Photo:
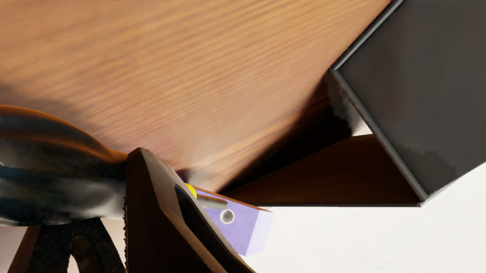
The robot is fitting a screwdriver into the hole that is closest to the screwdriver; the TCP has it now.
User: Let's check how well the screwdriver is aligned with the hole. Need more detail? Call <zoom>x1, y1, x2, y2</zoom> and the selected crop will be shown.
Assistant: <zoom>170, 150, 270, 250</zoom>
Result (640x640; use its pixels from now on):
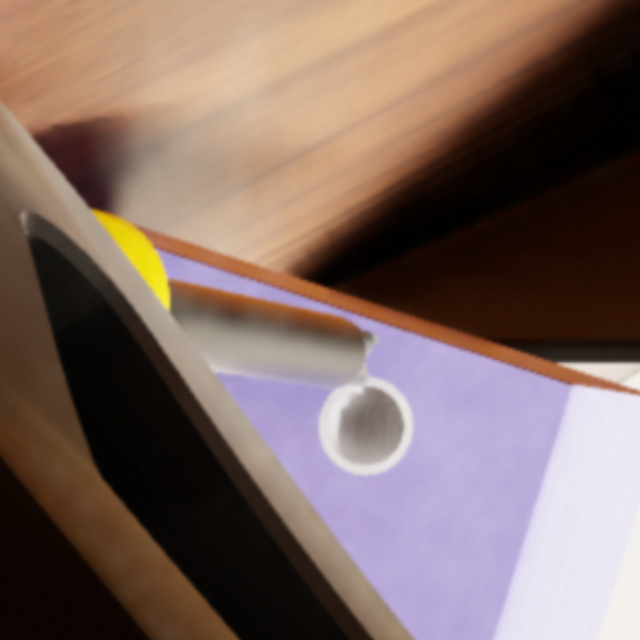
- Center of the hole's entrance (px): (365, 425)
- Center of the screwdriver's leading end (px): (360, 357)
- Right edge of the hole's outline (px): (404, 425)
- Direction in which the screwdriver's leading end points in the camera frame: [0.29, 0.20, 0.94]
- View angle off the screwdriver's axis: 19°
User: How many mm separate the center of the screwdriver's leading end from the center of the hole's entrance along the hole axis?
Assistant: Can't tell exactly from nearly end-on: roughly 15 to 39 mm. A look from the side would settle it.
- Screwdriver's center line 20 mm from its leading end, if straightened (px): (283, 345)
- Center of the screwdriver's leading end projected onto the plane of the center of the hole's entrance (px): (425, 367)
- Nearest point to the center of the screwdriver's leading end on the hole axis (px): (294, 421)
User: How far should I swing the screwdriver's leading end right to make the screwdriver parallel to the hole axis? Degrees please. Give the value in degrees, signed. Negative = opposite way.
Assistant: -5
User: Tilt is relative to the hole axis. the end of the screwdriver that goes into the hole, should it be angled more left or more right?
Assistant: left
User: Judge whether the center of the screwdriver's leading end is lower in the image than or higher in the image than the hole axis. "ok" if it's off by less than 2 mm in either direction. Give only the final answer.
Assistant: Higher
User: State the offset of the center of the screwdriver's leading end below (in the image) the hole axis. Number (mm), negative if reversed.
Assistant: -4.3
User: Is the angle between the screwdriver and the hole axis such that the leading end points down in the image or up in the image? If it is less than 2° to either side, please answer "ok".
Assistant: ok
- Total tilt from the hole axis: 5°
